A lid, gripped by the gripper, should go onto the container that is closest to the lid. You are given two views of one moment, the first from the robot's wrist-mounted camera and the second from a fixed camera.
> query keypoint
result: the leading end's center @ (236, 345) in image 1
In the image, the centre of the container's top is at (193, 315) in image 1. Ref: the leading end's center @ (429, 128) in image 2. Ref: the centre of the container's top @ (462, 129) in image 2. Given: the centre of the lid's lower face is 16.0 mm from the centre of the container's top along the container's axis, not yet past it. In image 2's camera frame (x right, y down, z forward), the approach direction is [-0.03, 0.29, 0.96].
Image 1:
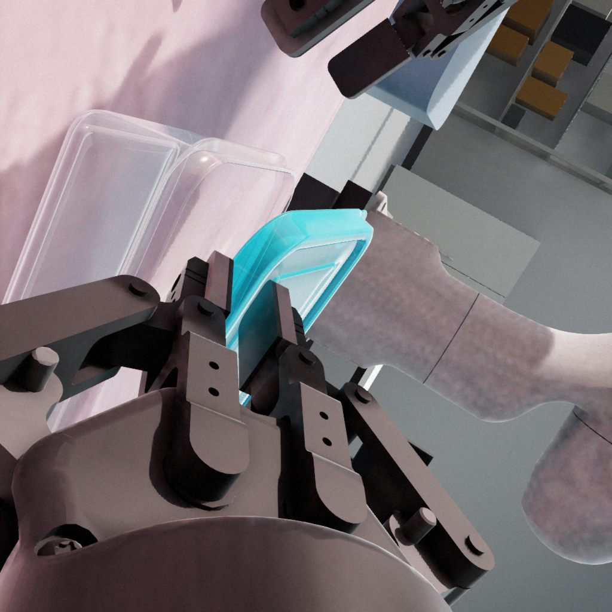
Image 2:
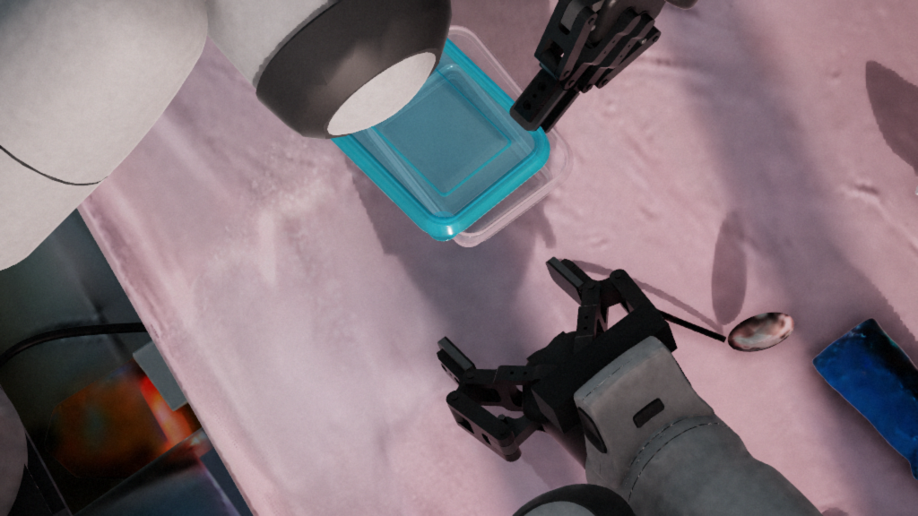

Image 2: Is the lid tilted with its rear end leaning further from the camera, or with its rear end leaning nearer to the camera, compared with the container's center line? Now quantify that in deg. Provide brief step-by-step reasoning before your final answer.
Leading end at (429, 128)
10 mm back along its center line: (429, 120)
If it were straight, that would be at (429, 123)
The difference has a component of 2.3 px further from the camera
At about 1.41 px/mm, that's 2.3 / 1.41 = 1.6 mm
Its rear end leans asin(1.6 / 10) = 9° that way, so its leading end points nearer to the camera
Final answer: 9 deg further
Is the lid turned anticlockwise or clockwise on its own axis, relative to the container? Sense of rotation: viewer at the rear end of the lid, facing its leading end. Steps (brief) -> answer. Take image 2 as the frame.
Across its leading end, its midline runs from (367, 176) to (490, 80)
Matched to the container, that would run from (364, 172) to (494, 84)
So it's rolled about 4° anticlockwise
Final answer: anticlockwise
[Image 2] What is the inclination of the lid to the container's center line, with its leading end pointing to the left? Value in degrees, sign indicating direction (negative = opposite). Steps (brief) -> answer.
Leading end at (429, 128)
10 mm back along its center line: (429, 120)
If it were straight, that would be at (429, 123)
The difference has a component of 0.4 px to the left
At about 1.5 px/mm, that's 0.4 / 1.5 = 0.3 mm
Its rear end leans asin(0.3 / 10) = 2° that way, so its leading end points to the right
Final answer: -2
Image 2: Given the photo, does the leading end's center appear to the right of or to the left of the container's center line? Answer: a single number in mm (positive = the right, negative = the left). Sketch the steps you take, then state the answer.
Leading end at (429, 128), container at (462, 129)
Gap along the axis ≈ 16.0 mm
Pushed straight on, it lands at (429, 136)
Its miss has a component of 32.7 px to the left
Scale that way ≈ 1.48 px/mm
Offset = 32.7 / 1.48 = 22.1 mm
Final answer: -22.1
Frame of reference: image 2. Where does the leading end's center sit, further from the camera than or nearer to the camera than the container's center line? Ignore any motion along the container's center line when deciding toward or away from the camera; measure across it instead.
nearer
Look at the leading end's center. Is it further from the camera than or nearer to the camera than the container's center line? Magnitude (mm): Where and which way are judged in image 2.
6.4 mm nearer
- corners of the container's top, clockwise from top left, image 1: (206, 151), (306, 171), (185, 410), (50, 495)
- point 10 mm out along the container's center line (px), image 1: (213, 327)
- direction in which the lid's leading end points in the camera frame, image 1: [-0.74, -0.64, 0.23]
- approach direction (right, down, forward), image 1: [-0.84, -0.51, 0.19]
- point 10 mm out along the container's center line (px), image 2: (462, 124)
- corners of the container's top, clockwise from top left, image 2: (343, 97), (459, 14), (582, 161), (465, 247)
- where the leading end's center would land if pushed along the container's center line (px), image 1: (206, 326)
